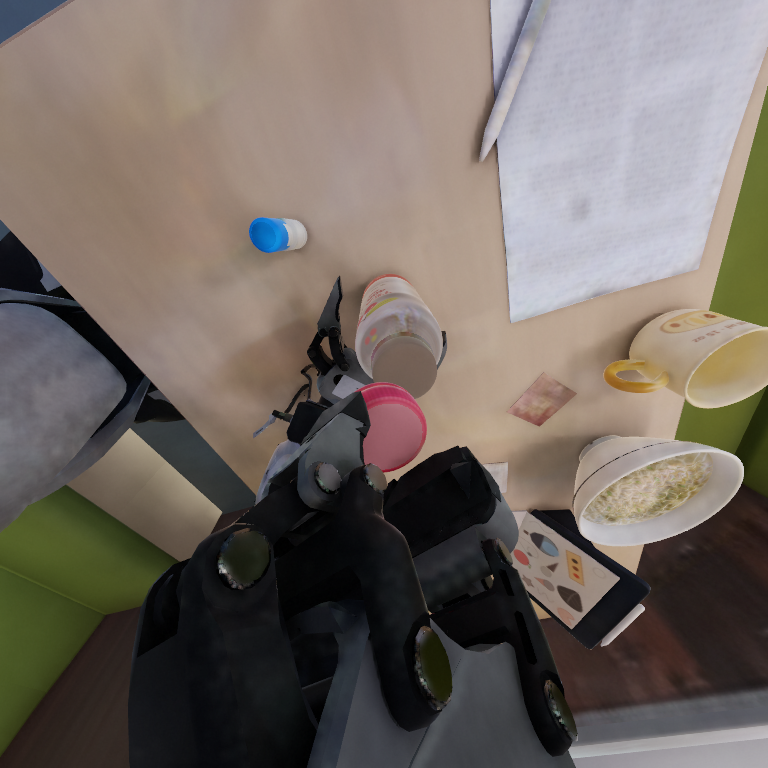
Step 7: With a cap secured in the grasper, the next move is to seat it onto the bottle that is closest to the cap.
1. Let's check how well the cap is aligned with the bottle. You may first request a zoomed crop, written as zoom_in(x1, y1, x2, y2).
zoom_in(280, 290, 490, 500)
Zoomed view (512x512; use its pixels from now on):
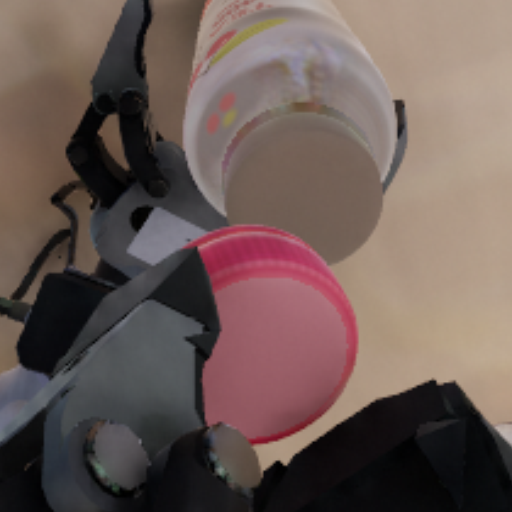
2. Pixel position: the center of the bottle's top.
(304, 205)
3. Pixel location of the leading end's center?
(241, 317)
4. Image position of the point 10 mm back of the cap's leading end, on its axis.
(252, 340)
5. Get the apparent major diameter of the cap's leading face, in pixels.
198
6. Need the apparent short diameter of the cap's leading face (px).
173
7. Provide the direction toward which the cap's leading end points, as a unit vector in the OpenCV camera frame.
[-0.22, -0.33, 0.92]
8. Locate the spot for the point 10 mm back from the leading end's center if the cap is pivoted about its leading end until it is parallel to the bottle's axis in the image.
(242, 349)
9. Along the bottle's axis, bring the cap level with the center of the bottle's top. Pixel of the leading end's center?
(240, 251)
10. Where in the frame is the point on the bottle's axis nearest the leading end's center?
(317, 267)
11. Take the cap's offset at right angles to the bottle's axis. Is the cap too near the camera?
No
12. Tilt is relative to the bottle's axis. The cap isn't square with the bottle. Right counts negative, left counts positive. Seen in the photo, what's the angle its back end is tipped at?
-12°
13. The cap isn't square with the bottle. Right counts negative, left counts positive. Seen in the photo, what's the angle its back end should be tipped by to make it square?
12°
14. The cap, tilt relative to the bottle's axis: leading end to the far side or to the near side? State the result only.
far side
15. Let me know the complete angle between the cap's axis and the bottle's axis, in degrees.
15
